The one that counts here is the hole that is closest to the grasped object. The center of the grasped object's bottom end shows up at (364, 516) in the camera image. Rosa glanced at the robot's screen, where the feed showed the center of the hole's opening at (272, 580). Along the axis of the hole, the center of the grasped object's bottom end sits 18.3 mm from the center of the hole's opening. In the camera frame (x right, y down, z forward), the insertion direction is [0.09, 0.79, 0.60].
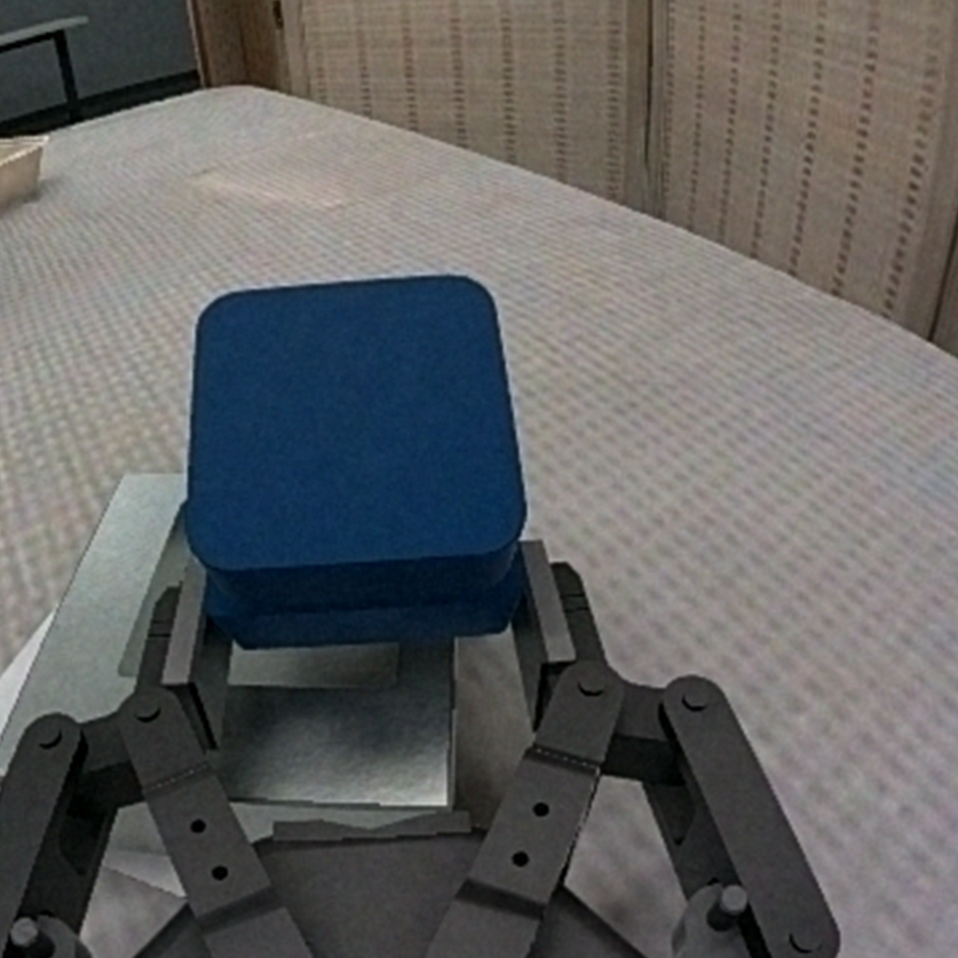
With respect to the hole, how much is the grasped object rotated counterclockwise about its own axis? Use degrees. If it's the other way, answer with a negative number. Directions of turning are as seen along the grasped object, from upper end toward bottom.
6
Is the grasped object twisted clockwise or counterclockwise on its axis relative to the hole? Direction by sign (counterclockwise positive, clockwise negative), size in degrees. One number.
6
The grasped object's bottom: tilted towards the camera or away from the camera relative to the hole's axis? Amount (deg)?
28 degrees away
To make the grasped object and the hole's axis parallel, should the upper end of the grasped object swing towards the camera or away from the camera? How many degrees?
28 degrees away
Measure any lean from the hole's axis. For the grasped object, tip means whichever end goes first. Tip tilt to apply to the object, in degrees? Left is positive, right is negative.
+3°
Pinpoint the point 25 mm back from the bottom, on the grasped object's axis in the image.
(358, 474)
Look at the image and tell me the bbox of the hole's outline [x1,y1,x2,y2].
[114, 495, 409, 688]
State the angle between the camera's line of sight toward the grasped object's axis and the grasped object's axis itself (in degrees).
22
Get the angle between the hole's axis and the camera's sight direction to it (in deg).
46
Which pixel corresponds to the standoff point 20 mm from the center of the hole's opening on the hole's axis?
(259, 523)
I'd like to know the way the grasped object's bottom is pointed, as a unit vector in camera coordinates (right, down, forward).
[0.06, 0.42, 0.91]
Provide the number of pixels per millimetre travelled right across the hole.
3.8
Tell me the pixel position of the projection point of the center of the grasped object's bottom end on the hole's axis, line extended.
(260, 528)
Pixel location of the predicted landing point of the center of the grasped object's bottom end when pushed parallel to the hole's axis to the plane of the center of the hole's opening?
(371, 569)
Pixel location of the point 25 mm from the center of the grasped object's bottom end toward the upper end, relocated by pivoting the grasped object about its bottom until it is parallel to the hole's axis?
(355, 432)
